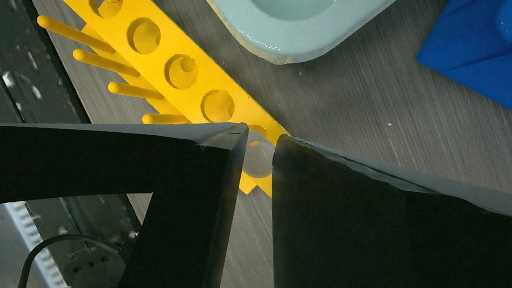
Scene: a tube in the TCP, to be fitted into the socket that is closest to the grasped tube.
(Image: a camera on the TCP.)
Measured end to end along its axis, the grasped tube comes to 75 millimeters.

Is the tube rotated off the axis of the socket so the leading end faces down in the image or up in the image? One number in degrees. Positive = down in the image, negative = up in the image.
1

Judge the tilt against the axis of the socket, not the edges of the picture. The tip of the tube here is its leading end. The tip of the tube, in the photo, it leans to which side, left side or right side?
left

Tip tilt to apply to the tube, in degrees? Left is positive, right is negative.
-5°

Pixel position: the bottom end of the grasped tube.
[252, 139]

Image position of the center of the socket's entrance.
[253, 141]

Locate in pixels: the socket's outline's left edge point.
[236, 141]

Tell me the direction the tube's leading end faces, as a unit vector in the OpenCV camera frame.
[-0.04, -0.10, 0.99]

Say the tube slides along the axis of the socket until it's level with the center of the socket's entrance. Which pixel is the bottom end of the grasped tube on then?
[253, 138]

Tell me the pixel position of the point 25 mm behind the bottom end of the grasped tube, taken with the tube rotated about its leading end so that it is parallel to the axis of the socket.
[249, 143]
